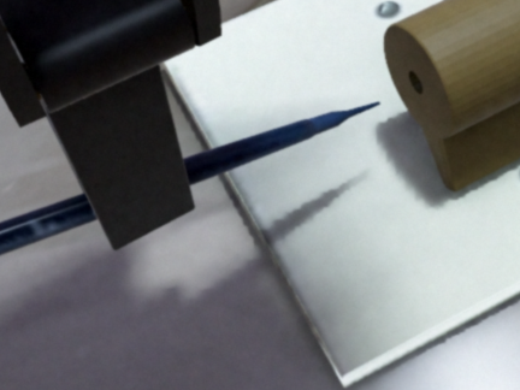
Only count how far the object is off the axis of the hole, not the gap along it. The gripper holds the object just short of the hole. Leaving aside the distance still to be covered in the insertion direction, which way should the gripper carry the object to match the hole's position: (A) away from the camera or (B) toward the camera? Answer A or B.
B
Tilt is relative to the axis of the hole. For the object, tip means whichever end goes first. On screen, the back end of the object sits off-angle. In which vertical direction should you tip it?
Down
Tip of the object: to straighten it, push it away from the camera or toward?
Toward
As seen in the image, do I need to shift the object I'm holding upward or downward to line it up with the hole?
upward
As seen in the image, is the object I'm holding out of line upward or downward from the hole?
downward
